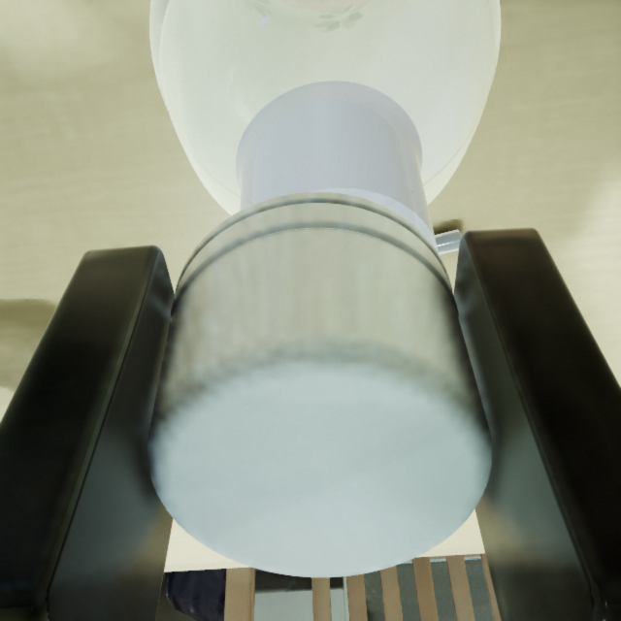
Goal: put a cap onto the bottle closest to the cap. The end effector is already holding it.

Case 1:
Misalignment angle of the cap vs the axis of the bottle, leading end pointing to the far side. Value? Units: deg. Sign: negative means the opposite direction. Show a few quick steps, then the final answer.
If it were straight, the cap would be seen about 46° from end-on
It's seen about 36° from end-on
Its back end leans 46 - 36 = 10° to the near side, so its leading end points to the far side
=> +10

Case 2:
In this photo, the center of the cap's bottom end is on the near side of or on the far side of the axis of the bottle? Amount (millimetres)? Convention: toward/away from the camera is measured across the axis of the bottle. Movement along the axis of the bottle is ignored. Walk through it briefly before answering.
Leading end at (312, 315), bottle at (338, 272)
Gap along the axis ≈ 7.5 mm
Pushed straight on, it lands at (311, 271)
Its miss has a component of 2.4 px to the near side
Scale that way ≈ 6.03 px/mm
Offset = 2.4 / 6.03 = 0.4 mm
=> 0.4 mm to the near side

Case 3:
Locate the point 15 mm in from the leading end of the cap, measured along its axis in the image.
(312, 407)

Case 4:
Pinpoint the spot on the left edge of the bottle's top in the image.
(237, 277)

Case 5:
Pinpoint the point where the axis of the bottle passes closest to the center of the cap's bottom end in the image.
(341, 316)

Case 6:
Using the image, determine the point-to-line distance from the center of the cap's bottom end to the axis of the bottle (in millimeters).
3.4
